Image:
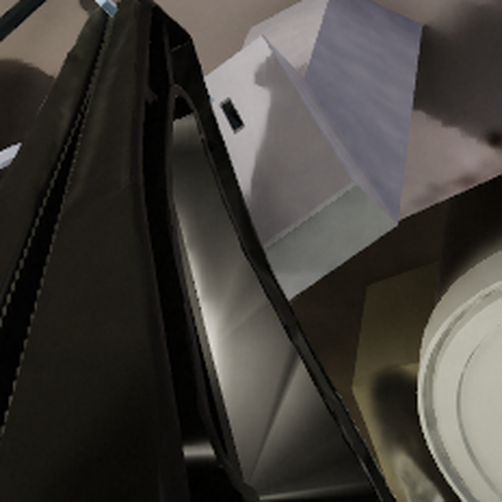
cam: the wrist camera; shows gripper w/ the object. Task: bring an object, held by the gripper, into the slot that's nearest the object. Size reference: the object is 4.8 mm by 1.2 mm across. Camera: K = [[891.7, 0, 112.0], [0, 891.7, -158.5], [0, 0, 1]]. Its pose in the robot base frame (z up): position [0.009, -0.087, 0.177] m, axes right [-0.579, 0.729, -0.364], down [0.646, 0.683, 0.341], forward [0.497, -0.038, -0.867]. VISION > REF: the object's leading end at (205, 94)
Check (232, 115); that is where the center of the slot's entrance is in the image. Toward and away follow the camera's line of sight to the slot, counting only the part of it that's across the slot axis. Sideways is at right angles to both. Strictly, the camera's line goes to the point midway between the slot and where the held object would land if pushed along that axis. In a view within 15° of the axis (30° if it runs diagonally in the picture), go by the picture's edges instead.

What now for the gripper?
Turn the object 11° clockwise, as seen from its back end. Then guide it straight in.

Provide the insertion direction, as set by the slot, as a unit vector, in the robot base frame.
[0.36, 0.79, -0.50]

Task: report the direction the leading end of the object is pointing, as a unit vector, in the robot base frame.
[0.37, 0.78, -0.50]

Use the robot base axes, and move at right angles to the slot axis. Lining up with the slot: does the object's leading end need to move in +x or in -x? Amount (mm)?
0 mm
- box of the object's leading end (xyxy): [194, 82, 216, 106]
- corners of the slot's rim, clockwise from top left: (221, 106), (229, 99), (243, 124), (234, 131)
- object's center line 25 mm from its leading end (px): (121, 17)
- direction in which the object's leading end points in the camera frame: [0.54, 0.60, 0.59]
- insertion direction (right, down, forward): [0.54, 0.60, 0.58]
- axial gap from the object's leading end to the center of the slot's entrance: 9 mm
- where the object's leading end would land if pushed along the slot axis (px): (231, 118)
